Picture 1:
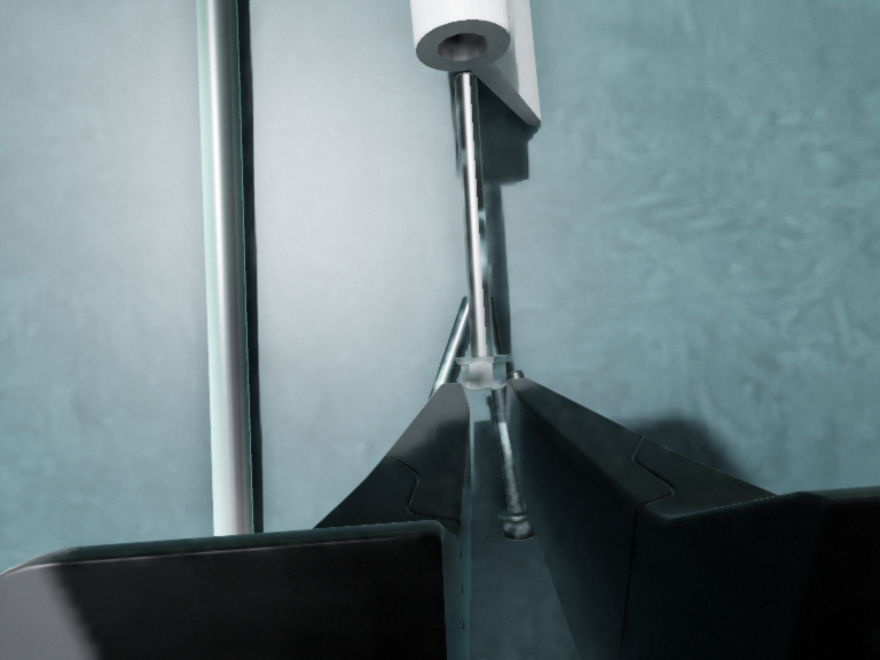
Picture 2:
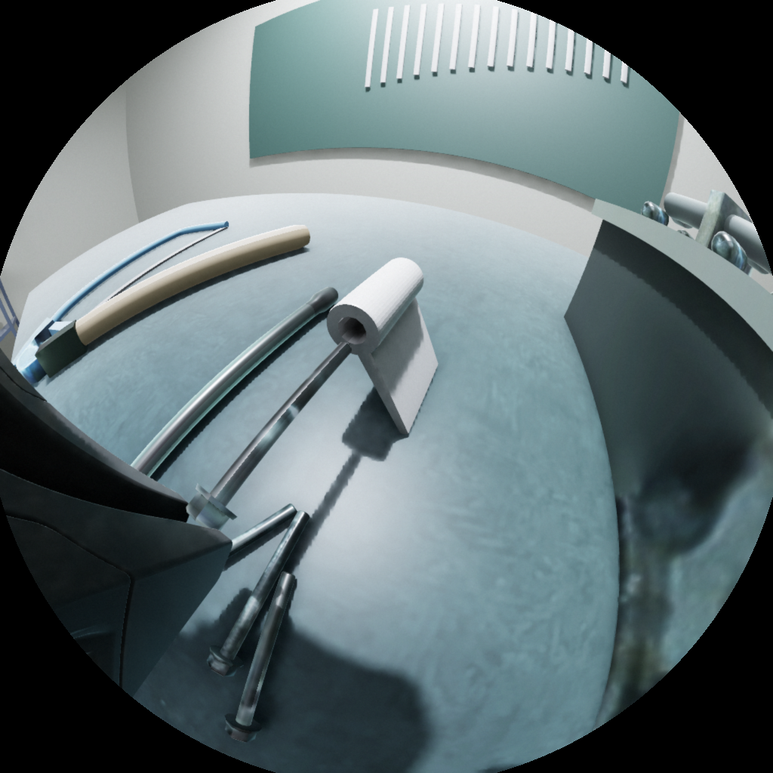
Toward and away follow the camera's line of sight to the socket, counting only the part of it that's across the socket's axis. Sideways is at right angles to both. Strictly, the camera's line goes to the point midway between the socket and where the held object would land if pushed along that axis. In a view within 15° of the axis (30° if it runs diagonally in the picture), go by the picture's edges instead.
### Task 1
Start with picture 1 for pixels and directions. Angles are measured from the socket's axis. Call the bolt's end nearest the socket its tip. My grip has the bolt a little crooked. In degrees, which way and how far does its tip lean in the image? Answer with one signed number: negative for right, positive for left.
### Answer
-2°
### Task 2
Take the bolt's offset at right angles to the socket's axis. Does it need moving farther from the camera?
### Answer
No.
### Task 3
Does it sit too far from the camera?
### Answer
Yes.
